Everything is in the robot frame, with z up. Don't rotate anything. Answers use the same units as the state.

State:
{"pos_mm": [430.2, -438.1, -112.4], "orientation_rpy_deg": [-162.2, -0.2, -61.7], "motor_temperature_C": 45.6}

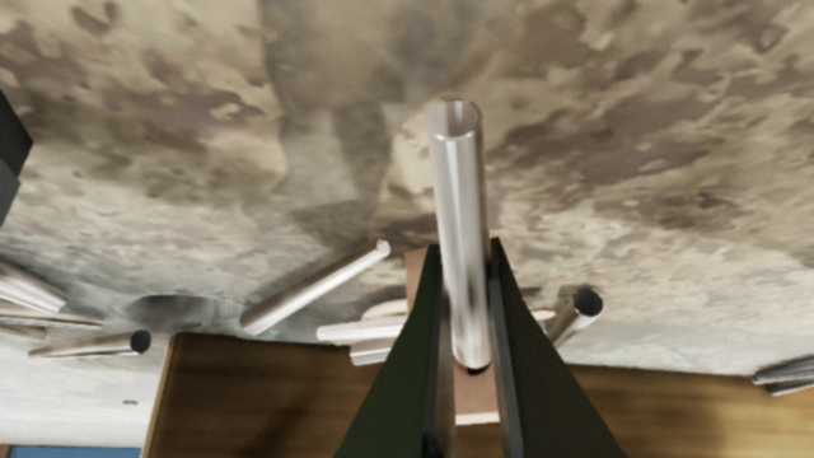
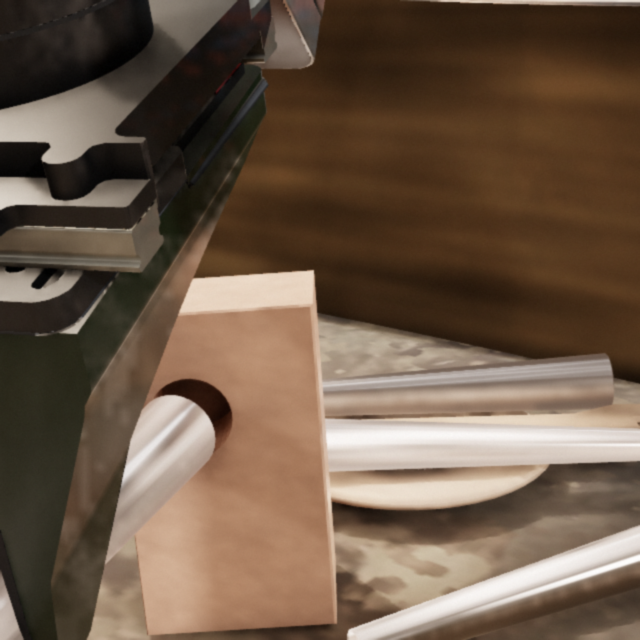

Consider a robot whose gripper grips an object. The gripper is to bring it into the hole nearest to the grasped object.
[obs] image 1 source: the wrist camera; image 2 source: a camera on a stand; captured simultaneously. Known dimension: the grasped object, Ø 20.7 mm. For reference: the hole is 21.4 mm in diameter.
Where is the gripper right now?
[430.2, -438.1, -112.4]
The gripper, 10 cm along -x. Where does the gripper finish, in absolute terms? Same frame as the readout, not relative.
[330.2, -438.1, -112.4]
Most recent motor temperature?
45.6 C
